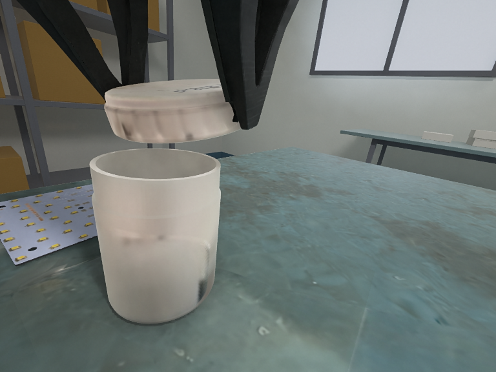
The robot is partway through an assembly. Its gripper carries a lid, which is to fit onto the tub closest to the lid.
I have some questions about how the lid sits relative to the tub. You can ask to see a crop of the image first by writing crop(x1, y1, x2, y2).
crop(20, 0, 290, 270)
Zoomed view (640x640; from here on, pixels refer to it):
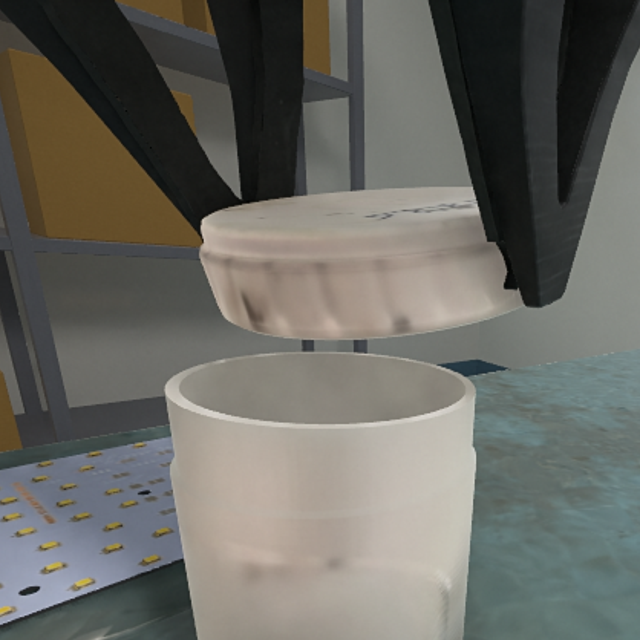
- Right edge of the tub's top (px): (474, 384)

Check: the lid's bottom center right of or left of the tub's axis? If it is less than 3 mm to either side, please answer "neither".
Right

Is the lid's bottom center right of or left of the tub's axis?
Right

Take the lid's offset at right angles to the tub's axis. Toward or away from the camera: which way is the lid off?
Away from the camera

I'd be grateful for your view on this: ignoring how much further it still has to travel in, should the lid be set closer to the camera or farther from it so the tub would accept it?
closer
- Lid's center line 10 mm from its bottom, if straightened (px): (396, 234)
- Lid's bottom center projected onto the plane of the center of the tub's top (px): (395, 371)
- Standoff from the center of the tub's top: 0.0172 m
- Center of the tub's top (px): (335, 381)
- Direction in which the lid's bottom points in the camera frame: [0.03, 0.86, 0.51]

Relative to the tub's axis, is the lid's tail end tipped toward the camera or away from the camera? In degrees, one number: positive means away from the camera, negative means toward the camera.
-8
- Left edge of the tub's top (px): (170, 377)

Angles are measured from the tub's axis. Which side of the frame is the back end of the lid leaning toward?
Left
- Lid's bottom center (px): (396, 287)
